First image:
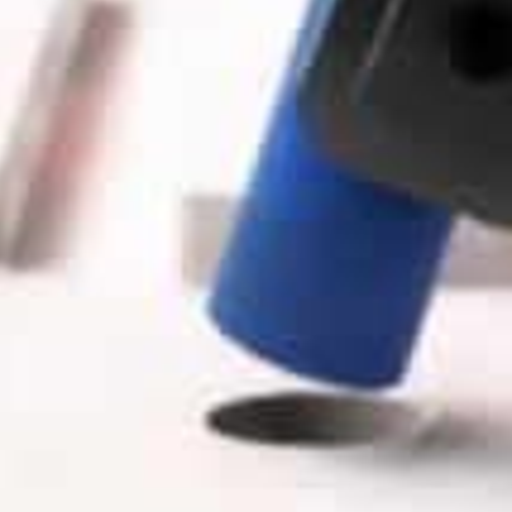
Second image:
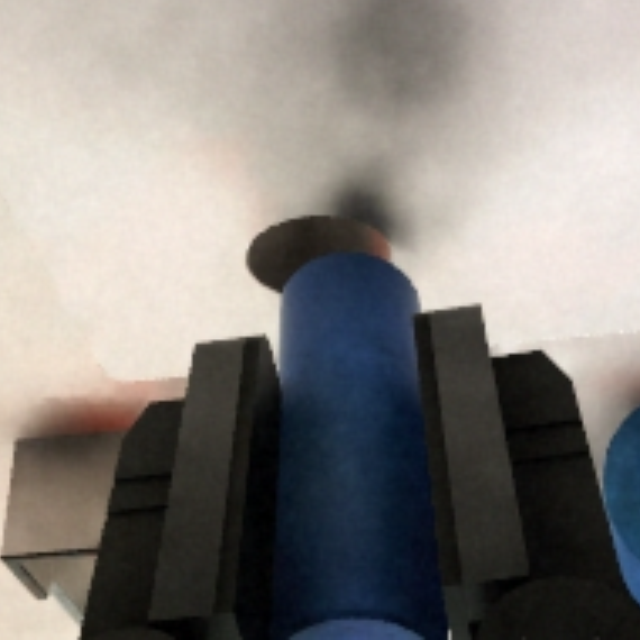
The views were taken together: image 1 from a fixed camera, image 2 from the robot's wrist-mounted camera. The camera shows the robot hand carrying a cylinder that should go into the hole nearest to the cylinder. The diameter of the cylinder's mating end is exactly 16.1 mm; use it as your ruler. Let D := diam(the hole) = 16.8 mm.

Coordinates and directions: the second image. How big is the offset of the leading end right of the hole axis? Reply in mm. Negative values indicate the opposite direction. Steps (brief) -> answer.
Leading end at [350, 305], hole at [318, 259]
Gap along the axis ≈ 6.0 mm
Pushed straight in, it lands at [348, 261]
Its miss has a component of 30.0 px right
Scale that way ≈ 8.59 px/mm
Offset = 30.0 / 8.59 = 3.5 mm
Final answer: 3.5

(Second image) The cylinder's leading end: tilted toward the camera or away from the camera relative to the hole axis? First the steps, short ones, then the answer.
If it were straight, the cylinder would be seen about 58° from end-on
It's seen about 39° from end-on
Its tail end leans 58 - 39 = 19° toward the camera, so its leading end points away from the camera
Final answer: Away

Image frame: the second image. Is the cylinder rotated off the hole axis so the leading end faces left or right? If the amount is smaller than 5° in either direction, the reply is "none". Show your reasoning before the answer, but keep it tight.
Leading end at [350, 305]
30 mm back along its center line: [353, 503]
If it were straight, that would be at [359, 559]
The difference has a component of 5.1 px left
At about 10.18 px/mm, that's 5.1 / 10.18 = 0.5 mm
Its tail end leans asin(0.5 / 30) = 1° that way, so its leading end points right
Final answer: none

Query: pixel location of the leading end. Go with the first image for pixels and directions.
[301, 351]

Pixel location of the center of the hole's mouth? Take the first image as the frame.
[320, 417]

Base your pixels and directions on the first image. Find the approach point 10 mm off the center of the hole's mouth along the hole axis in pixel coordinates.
[318, 288]

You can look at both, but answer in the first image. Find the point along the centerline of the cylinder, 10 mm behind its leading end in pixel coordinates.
[343, 228]

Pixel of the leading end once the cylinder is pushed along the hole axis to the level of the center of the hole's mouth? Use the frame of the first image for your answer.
[302, 429]

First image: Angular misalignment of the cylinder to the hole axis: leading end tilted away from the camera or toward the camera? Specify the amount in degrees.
Away, 3°
